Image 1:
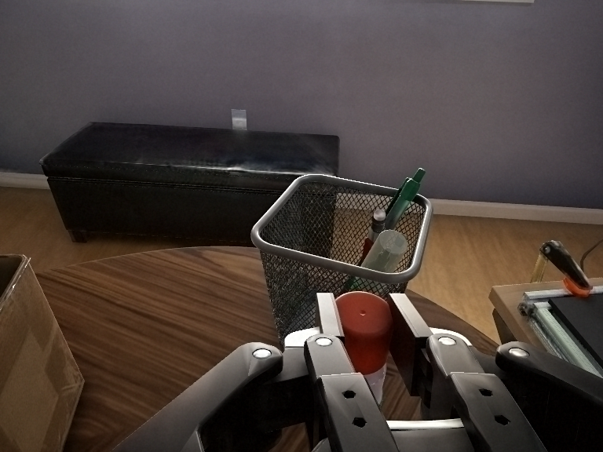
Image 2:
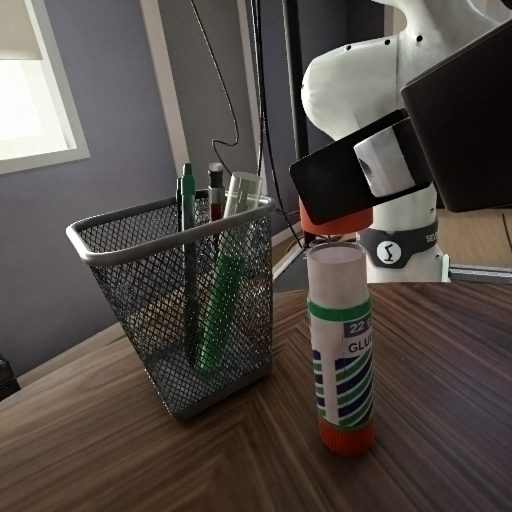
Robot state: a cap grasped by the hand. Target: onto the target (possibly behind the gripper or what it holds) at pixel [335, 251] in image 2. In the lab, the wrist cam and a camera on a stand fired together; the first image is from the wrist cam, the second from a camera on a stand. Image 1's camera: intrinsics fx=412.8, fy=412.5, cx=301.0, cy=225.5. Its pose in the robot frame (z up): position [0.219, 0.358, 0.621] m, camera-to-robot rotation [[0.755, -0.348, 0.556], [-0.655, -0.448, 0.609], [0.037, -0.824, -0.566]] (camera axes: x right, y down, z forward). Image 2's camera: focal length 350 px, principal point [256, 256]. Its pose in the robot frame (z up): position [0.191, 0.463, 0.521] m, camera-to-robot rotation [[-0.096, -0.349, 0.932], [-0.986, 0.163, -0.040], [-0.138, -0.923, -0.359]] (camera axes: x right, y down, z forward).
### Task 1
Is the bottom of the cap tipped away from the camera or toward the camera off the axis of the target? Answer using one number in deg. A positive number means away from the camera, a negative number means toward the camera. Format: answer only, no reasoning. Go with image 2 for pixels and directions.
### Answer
0

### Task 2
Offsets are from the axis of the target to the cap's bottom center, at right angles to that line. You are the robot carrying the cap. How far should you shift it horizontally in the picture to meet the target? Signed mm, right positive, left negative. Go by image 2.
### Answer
-1.0 mm

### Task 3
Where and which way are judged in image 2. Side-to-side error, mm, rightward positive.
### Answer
1.0 mm

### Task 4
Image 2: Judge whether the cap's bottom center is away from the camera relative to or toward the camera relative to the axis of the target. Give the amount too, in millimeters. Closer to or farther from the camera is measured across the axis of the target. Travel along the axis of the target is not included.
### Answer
toward, 4.1 mm

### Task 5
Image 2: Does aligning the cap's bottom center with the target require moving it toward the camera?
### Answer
no
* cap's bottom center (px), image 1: [356, 348]
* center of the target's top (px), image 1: [360, 363]
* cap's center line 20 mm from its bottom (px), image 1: [362, 315]
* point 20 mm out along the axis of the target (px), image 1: [365, 332]
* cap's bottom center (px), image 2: [336, 223]
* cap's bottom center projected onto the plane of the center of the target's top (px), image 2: [338, 255]
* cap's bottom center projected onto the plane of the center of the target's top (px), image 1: [353, 368]
